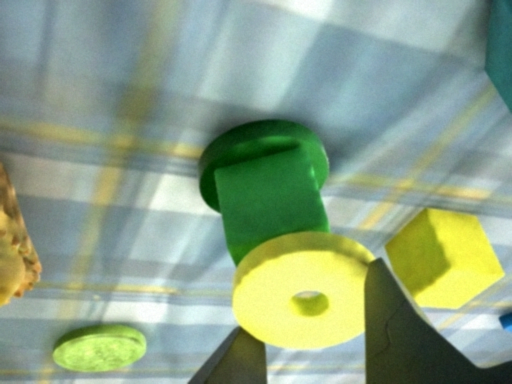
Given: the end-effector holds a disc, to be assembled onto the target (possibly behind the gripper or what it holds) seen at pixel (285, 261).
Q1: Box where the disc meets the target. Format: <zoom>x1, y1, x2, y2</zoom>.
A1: <zoom>210, 104, 490, 384</zoom>
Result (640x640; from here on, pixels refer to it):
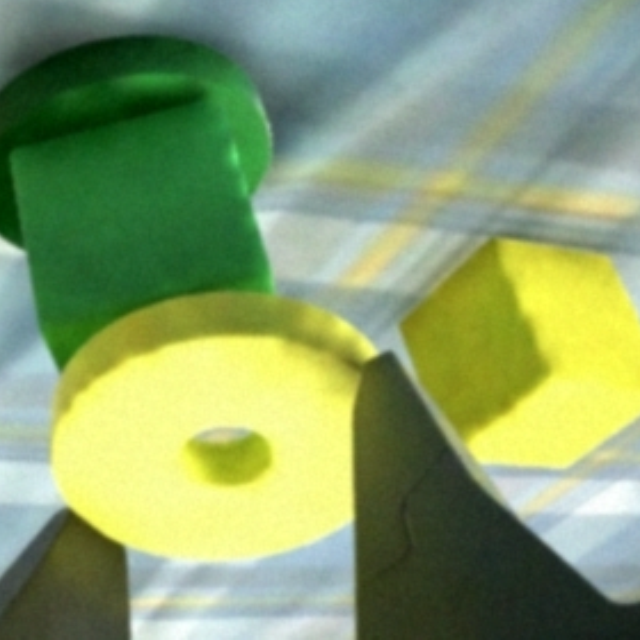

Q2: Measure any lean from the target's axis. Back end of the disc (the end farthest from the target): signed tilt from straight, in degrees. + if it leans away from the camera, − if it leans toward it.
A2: -14°

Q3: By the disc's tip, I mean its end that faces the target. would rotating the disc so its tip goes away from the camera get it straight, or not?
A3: no

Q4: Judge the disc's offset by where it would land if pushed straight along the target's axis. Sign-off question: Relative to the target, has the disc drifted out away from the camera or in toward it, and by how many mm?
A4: Out away from the camera, 1.7 mm

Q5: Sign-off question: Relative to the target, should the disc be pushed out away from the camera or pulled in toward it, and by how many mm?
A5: In toward the camera, 1.7 mm

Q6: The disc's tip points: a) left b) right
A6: b

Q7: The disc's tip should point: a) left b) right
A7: a

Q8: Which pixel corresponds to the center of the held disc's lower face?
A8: (220, 411)

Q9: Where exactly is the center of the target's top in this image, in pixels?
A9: (172, 359)

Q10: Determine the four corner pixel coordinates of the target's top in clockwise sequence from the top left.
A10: (36, 332), (273, 271), (292, 383), (85, 435)

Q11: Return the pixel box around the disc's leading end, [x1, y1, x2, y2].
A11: [51, 289, 390, 514]

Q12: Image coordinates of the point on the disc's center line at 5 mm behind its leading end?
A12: (223, 441)

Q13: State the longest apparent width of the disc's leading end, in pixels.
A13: 340

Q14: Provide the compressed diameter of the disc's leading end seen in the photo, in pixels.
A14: 223

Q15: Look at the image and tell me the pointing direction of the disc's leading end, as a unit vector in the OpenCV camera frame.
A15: [-0.02, -0.64, 0.77]

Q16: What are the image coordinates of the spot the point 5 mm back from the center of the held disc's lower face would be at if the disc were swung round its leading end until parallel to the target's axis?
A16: (229, 445)

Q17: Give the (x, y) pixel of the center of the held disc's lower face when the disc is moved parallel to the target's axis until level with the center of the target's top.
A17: (206, 357)

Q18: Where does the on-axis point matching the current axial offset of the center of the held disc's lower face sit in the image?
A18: (185, 413)

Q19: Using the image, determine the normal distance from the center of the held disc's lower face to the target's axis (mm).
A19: 4.8
